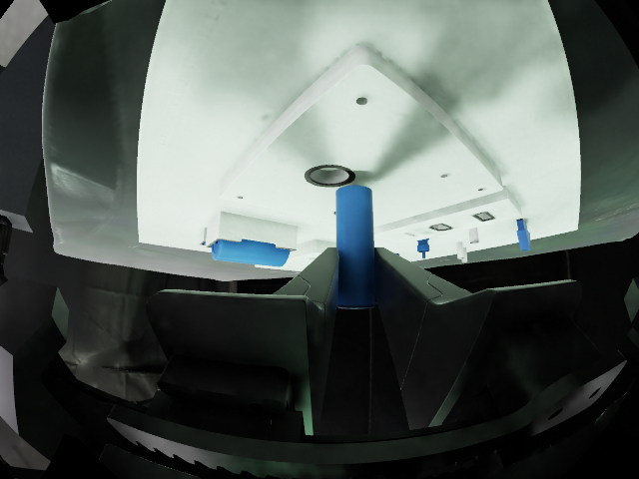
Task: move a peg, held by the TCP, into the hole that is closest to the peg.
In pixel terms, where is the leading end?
[353, 190]
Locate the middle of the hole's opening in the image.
[329, 177]
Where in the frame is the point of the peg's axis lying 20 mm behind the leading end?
[355, 236]
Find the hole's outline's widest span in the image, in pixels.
39 px
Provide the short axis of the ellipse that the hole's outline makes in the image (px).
17 px
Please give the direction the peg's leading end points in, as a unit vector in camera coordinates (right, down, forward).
[0.00, -0.99, 0.15]
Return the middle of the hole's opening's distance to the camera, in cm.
11.8 cm
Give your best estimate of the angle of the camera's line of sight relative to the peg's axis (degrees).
71°
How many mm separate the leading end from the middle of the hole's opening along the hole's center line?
6.1 mm
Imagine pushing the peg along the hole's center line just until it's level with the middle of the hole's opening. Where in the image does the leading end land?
[353, 178]
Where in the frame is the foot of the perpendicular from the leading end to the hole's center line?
[329, 189]
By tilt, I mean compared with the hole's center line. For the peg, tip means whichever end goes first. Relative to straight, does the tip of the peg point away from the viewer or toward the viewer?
toward
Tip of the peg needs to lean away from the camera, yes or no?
Yes
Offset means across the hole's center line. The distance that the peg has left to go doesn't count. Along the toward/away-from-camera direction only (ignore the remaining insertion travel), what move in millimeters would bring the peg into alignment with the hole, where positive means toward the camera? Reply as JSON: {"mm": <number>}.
{"mm": 1.8}
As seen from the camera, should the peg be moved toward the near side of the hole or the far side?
near
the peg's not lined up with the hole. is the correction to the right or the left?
to the left
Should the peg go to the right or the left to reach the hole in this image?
The left
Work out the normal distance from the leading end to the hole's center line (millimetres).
10.7 mm
